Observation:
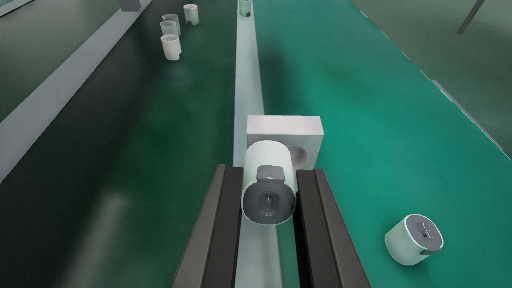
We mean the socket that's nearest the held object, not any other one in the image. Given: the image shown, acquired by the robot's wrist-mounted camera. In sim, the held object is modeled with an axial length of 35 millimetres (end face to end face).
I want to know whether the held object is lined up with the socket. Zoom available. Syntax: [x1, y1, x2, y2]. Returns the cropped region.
[160, 100, 340, 280]
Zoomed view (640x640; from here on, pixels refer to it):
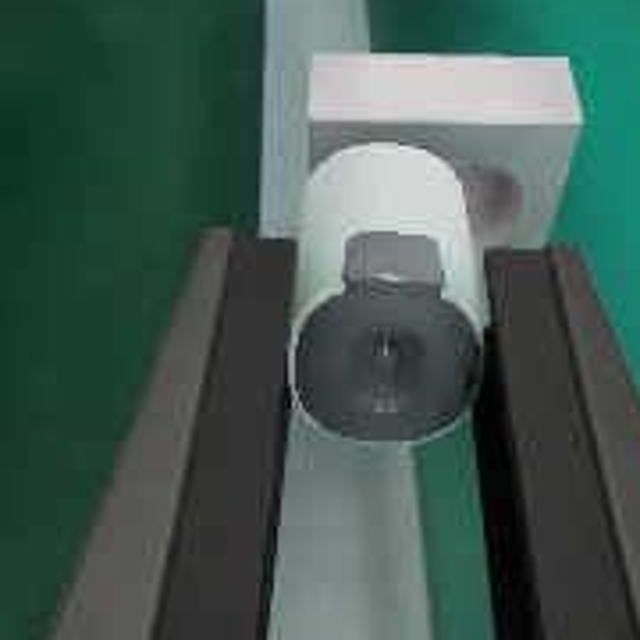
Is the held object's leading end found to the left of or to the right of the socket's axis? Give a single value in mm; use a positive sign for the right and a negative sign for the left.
-11.8
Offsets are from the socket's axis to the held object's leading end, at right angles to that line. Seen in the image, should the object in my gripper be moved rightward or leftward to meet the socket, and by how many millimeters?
Rightward, 11.8 mm
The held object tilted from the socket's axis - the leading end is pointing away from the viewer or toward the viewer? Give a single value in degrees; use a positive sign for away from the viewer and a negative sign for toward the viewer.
+18
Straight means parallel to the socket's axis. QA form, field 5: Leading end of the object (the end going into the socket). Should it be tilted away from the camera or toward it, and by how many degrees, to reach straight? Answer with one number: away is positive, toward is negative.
-18°
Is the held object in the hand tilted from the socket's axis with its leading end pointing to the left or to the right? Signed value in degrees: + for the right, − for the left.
-1
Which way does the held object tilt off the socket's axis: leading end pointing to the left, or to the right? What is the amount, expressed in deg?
Left, 1°
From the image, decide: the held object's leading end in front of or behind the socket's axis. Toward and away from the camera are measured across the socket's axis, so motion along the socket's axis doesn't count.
In front
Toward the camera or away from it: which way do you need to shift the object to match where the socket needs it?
Away
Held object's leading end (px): (381, 222)
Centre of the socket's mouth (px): (447, 213)
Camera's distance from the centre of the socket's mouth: 16.2 cm
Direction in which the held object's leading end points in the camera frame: [0.03, -0.48, 0.88]
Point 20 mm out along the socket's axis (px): (454, 300)
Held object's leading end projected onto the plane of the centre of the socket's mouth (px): (380, 157)
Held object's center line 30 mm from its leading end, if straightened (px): (384, 386)
